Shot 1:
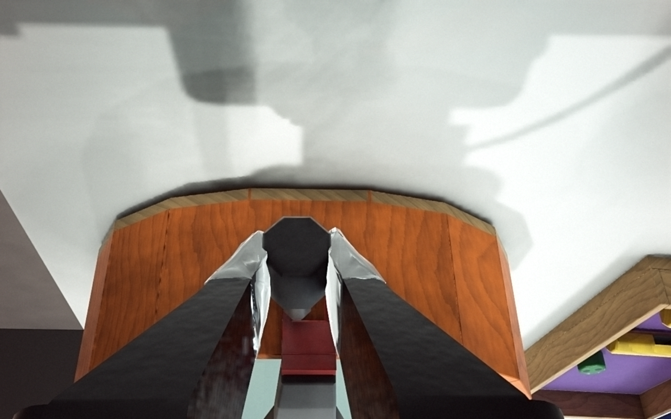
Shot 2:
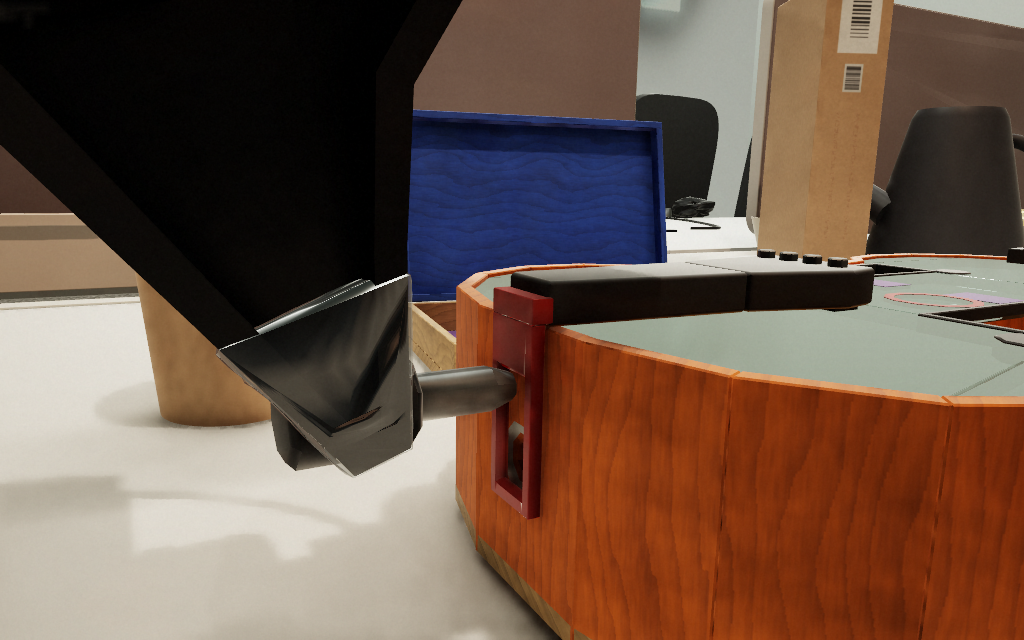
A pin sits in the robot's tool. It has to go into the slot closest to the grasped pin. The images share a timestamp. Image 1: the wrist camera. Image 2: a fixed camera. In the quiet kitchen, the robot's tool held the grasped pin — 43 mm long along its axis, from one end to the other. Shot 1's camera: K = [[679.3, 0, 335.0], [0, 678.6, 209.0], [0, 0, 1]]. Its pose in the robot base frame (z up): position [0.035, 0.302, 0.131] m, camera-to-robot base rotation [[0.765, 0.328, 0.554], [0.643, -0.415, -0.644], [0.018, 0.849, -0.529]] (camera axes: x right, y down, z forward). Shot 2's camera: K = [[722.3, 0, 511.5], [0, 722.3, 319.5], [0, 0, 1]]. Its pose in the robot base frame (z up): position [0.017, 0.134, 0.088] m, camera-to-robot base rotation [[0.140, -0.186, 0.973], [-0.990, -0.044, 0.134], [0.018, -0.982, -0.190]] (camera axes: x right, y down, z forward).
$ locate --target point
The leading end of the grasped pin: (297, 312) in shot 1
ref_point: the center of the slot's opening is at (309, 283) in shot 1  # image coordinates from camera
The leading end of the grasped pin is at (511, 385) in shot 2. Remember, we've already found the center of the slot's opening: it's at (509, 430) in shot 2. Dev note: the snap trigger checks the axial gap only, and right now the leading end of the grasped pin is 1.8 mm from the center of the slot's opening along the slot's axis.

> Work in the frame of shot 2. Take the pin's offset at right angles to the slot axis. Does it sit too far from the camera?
No.

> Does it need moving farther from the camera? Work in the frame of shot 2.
Yes.

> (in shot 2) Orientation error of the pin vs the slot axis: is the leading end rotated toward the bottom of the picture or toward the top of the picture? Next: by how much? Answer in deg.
1° down

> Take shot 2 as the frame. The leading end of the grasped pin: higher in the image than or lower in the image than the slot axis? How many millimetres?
9 mm higher

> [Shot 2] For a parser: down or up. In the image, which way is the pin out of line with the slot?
up
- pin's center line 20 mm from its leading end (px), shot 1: (297, 283)
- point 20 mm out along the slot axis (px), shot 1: (311, 252)
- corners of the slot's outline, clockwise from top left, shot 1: (293, 248), (325, 248), (326, 320), (292, 320)
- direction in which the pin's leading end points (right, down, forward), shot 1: [-0.04, 0.52, 0.85]
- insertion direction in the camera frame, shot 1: [-0.05, 0.53, 0.84]
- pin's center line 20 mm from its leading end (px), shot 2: (412, 398)
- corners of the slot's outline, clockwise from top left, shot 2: (498, 364), (523, 377), (521, 497), (496, 478)
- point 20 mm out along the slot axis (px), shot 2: (415, 446)
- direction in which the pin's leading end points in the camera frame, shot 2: [0.87, -0.07, 0.49]
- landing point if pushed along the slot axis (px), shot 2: (519, 384)
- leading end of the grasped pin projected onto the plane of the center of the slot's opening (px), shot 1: (297, 314)

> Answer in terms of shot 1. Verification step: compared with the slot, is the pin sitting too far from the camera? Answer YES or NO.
NO

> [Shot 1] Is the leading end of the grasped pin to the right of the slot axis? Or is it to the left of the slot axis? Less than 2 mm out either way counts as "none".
left
